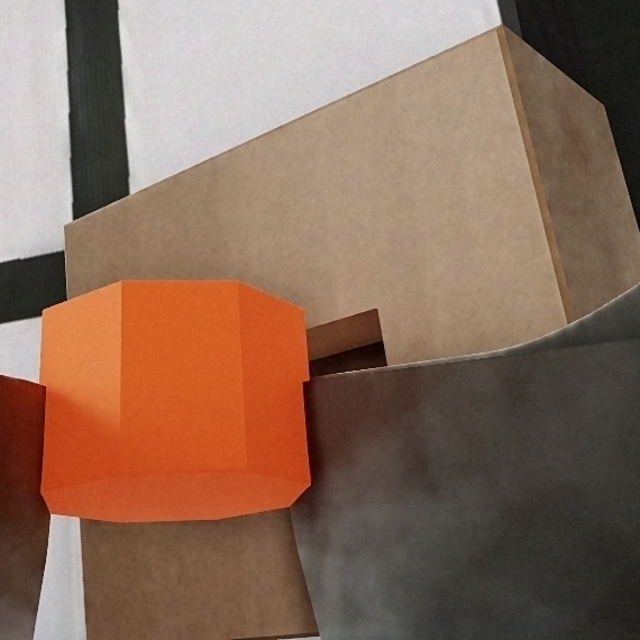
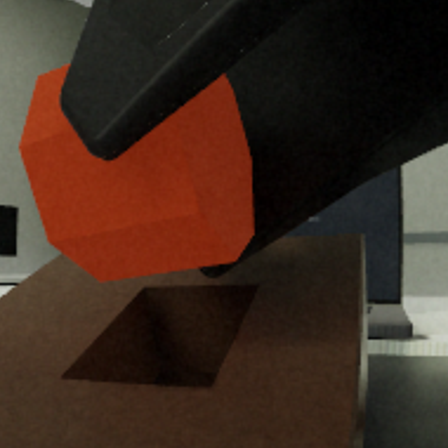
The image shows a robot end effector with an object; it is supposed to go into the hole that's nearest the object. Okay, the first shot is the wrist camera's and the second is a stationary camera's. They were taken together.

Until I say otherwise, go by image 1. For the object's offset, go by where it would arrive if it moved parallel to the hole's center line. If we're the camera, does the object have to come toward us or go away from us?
away from us

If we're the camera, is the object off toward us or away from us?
toward us

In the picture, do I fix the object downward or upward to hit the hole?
Fix it upward in the picture.

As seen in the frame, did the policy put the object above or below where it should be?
Below

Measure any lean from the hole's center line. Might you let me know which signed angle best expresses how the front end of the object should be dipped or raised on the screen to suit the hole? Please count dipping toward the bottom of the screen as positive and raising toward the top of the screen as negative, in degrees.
-7°

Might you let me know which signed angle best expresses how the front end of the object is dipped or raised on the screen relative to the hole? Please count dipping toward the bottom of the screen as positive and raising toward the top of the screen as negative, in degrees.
+7°
